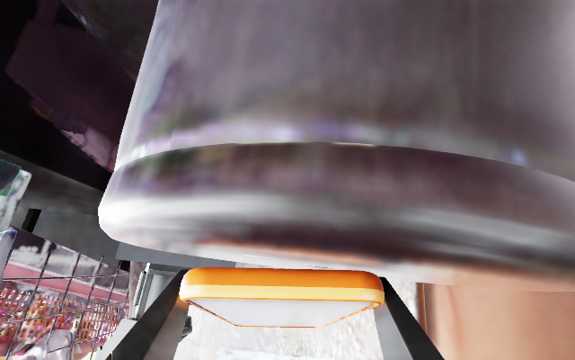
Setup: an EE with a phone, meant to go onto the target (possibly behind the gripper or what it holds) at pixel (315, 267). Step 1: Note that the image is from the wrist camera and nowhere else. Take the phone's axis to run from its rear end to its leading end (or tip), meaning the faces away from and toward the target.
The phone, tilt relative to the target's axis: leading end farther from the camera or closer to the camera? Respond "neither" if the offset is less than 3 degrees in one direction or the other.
Farther
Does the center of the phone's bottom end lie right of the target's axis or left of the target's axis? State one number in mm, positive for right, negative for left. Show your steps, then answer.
Leading end at [280, 298], target at [315, 267]
Gap along the axis ≈ 21.7 mm
Pushed straight on, it lands at [284, 262]
Its miss has a component of 30.7 px left
Scale that way ≈ 1.42 px/mm
Offset = 30.7 / 1.42 = 21.6 mm
So: -21.6
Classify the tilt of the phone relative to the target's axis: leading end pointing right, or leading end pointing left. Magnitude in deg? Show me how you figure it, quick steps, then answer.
Leading end at [280, 298]
10 mm back along its center line: [280, 316]
If it were straight, that would be at [278, 315]
The difference has a component of 1.7 px right
At about 1.62 px/mm, that's 1.7 / 1.62 = 1.0 mm
Its rear end leans asin(1.0 / 10) = 6° that way, so its leading end points left
So: Left, 6 degrees
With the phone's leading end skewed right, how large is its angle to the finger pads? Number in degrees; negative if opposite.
-1
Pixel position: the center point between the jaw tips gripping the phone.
[287, 275]
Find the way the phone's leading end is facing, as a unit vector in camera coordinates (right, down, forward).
[0.01, -0.85, 0.53]
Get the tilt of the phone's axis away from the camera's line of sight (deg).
82 degrees
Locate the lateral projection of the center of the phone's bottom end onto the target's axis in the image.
[312, 299]
